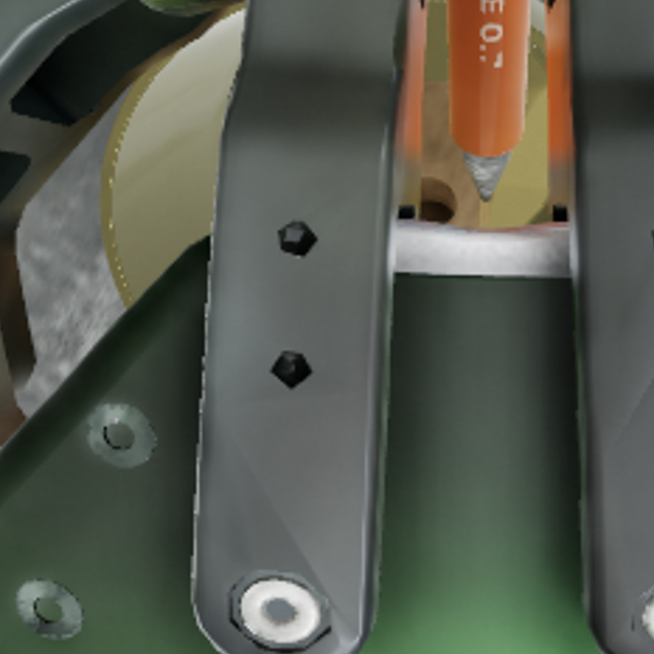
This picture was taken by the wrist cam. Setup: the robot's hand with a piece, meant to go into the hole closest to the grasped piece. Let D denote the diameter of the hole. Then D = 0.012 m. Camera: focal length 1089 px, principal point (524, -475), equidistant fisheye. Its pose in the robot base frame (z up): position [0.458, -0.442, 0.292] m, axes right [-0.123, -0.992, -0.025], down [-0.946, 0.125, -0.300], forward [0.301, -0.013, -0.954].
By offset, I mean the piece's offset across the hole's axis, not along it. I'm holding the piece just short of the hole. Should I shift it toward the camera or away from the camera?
I should shift it away from the camera.
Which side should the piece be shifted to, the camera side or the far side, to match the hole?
The far side, 10 mm.
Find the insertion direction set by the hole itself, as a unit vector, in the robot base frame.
[-0.65, 0.13, -0.75]
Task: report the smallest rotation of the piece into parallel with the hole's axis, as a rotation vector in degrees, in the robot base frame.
[-1, -9, 0]
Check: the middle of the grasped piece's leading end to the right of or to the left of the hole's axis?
Right
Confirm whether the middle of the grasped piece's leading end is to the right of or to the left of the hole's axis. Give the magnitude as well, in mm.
Right, 11 mm
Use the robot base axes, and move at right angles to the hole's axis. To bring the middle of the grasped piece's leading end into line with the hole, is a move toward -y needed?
No
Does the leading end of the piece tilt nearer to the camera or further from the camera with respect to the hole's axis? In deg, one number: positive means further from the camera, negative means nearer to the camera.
-9.0
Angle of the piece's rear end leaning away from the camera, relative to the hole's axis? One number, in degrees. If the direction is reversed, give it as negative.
9.0
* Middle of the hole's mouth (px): (426, 203)
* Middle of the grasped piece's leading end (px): (485, 199)
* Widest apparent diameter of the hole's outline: 61 px
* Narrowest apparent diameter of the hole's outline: 52 px
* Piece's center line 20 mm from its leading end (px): (486, 137)
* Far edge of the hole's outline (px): (425, 177)
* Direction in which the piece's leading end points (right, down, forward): [-0.03, 0.93, 0.38]
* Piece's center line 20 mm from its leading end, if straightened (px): (485, 153)
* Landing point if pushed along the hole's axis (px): (485, 243)
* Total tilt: 9.0 deg
